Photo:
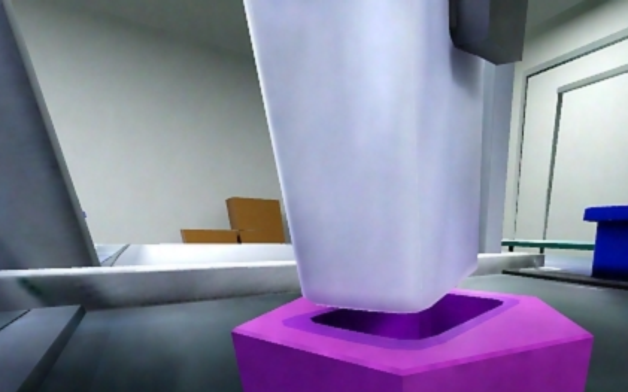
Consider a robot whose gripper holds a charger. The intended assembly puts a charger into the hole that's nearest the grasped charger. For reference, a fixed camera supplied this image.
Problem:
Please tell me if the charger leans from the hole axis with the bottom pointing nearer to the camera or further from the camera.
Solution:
Further

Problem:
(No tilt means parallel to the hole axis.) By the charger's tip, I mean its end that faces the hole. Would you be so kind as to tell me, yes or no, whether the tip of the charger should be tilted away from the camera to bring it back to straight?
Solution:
No

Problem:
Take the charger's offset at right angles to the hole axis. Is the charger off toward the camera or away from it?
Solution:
toward

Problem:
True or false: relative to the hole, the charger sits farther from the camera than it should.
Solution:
False

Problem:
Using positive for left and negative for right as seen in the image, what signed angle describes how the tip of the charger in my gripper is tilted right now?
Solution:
-2°

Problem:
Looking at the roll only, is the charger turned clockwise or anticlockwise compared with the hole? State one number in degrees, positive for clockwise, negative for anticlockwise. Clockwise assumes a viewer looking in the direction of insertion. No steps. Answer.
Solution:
-11

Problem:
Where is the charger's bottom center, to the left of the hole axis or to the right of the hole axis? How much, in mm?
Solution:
Left, 3.1 mm

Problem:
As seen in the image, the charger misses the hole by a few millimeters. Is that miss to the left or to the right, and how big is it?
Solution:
To the left, 3.1 mm

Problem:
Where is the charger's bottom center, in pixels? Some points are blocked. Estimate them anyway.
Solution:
(405, 283)

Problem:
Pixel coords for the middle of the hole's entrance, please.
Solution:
(419, 308)

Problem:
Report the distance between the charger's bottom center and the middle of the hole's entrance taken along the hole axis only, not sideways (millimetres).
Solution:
6.4 mm

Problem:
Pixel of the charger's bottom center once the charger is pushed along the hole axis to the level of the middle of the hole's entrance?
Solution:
(405, 313)
